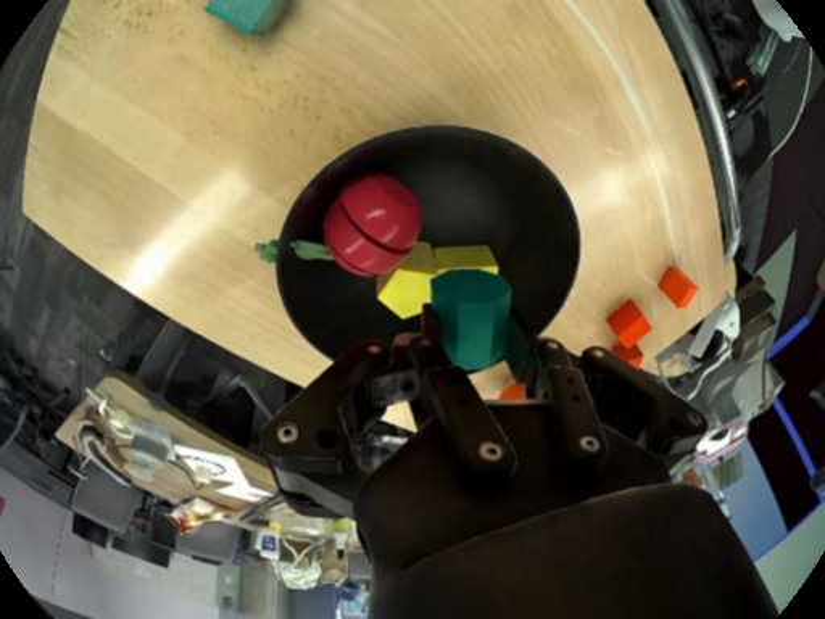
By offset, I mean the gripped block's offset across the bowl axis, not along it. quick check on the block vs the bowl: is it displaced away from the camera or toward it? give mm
away from the camera, 9.9 mm
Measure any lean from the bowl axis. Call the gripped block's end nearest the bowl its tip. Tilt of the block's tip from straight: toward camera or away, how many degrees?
Away, 13°
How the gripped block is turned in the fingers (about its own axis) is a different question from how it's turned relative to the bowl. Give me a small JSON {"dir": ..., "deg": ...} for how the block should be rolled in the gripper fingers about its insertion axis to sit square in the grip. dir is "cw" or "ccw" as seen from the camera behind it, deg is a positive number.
{"dir": "cw", "deg": 5}
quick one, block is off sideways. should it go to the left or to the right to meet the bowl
to the left
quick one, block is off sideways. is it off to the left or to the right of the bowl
to the right
